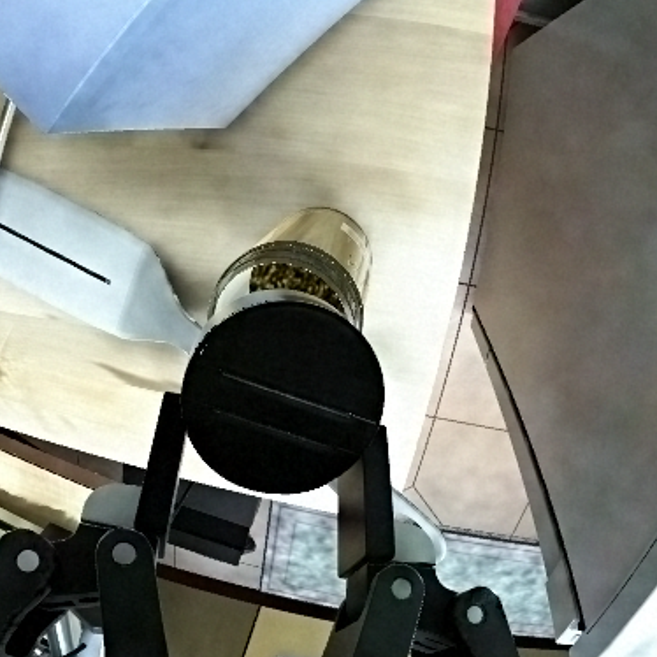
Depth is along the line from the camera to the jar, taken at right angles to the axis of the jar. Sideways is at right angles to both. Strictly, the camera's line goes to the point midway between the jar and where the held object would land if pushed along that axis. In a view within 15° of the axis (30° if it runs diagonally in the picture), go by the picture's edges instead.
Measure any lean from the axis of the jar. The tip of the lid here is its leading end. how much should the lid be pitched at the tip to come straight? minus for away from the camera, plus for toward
+16°

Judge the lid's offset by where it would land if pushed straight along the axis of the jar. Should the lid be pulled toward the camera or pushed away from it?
pulled

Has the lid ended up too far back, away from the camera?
Yes

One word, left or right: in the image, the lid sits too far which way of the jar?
right

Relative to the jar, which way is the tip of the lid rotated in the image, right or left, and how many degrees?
Left, 11 degrees

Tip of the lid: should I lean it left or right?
Right.

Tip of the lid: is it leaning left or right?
Left.
